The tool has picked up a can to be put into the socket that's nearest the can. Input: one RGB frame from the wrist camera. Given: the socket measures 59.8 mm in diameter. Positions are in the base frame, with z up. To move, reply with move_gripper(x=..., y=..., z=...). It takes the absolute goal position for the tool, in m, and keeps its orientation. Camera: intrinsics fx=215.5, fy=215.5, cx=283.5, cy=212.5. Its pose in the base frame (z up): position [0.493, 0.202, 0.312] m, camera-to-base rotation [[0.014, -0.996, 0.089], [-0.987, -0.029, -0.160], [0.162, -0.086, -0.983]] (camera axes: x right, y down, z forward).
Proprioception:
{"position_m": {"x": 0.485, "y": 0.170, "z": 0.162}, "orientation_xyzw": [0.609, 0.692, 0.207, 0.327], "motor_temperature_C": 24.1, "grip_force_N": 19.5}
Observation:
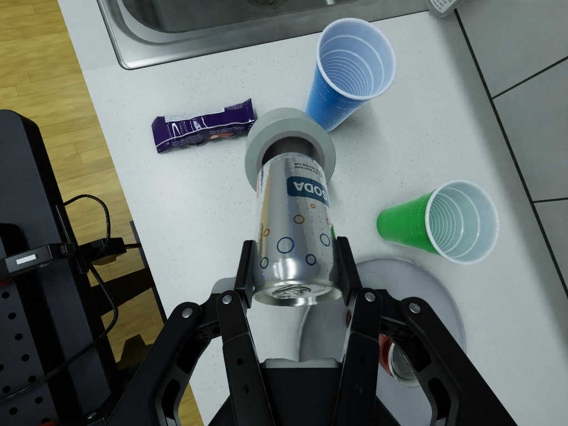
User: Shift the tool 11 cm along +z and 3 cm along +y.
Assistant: move_gripper(x=0.485, y=0.200, z=0.272)
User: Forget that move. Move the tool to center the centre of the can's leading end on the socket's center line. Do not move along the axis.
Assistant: move_gripper(x=0.480, y=0.164, z=0.158)
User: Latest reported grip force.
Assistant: 19.5 N
